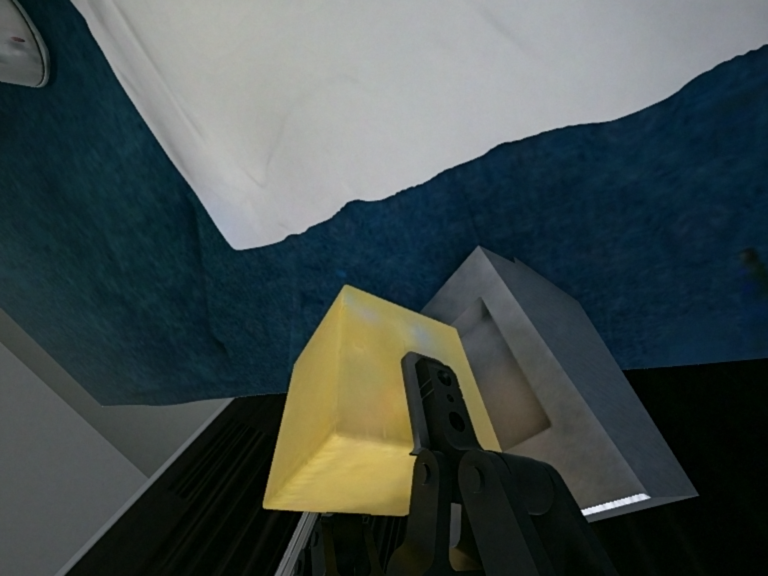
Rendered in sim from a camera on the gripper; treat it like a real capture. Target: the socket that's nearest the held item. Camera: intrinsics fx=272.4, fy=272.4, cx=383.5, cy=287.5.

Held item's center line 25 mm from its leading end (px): (393, 407)
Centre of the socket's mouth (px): (460, 385)
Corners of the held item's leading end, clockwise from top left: (391, 389), (456, 327), (509, 467), (404, 517)
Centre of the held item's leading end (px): (432, 416)
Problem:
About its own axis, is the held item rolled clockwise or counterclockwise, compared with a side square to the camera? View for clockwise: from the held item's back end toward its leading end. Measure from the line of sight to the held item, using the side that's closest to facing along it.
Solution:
Counterclockwise
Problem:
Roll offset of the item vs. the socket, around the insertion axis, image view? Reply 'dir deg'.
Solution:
ccw 2
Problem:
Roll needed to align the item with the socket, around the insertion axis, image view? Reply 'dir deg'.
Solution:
cw 2
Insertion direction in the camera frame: [0.86, 0.29, 0.41]
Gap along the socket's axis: 15.8 mm
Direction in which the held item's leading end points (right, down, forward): [0.85, 0.37, 0.37]
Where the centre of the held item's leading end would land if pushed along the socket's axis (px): (454, 419)
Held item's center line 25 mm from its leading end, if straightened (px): (393, 411)
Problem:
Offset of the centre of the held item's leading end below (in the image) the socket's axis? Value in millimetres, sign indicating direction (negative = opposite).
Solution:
+18.2
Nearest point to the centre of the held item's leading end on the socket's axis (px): (439, 381)
